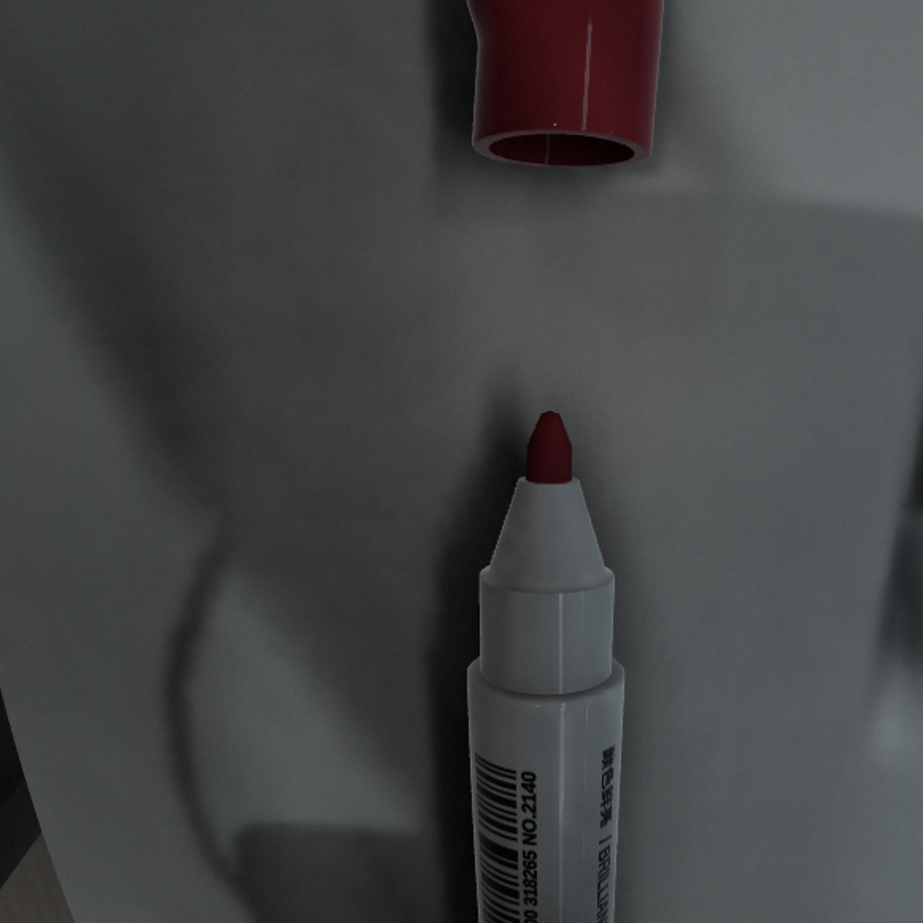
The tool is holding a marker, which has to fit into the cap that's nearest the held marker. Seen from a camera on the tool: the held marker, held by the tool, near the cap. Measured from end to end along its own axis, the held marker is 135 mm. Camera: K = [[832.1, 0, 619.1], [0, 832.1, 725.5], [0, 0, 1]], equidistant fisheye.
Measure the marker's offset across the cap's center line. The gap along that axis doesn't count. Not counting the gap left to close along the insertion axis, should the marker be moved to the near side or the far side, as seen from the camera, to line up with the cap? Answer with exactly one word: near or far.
far
